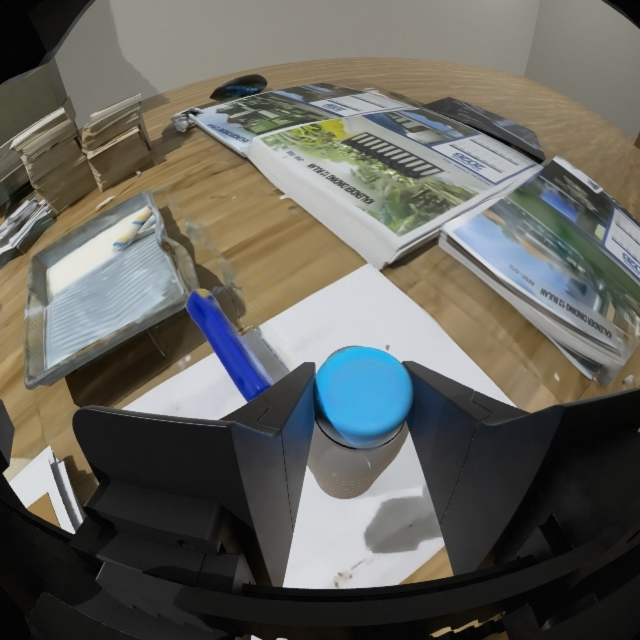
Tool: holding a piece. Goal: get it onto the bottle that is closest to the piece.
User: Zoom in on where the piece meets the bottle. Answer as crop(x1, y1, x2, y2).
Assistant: crop(230, 300, 510, 580)
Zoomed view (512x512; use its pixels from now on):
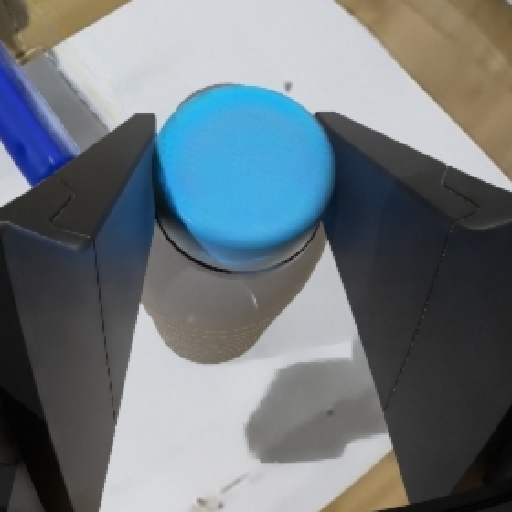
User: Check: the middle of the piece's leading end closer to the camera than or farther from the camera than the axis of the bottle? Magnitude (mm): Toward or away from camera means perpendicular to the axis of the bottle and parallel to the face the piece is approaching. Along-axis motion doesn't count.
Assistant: closer, 14.1 mm
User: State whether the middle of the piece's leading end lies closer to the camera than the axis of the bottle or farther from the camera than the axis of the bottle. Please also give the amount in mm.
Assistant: closer, 14.1 mm
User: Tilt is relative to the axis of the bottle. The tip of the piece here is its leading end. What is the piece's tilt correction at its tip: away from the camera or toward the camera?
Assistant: The tip needs 6.9° away from the camera.
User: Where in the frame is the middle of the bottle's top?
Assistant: [230, 137]
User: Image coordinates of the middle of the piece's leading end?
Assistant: [236, 199]
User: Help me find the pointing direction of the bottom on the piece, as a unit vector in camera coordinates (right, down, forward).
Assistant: [0.00, 0.66, 0.75]
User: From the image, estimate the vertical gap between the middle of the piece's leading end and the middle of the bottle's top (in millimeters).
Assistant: 4.7 mm
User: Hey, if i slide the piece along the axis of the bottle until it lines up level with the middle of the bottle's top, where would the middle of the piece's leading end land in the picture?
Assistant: [234, 206]
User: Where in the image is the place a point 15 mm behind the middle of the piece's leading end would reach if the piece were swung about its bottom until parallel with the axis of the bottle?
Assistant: [246, 171]
